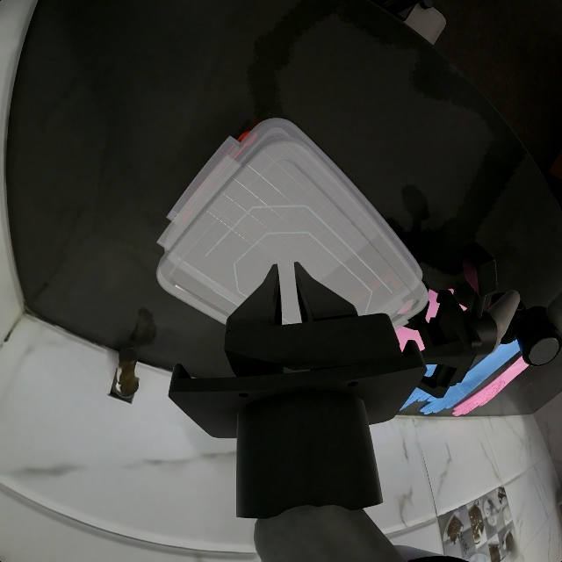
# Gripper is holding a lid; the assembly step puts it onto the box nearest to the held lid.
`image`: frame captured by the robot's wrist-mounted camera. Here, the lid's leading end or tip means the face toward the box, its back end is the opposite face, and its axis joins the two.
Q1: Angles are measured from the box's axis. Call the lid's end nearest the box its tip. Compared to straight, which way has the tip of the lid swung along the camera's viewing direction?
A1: Toward the camera

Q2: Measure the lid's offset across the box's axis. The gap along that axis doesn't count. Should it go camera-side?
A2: Yes.

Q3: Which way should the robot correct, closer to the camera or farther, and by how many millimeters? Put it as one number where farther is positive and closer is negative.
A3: -11 mm
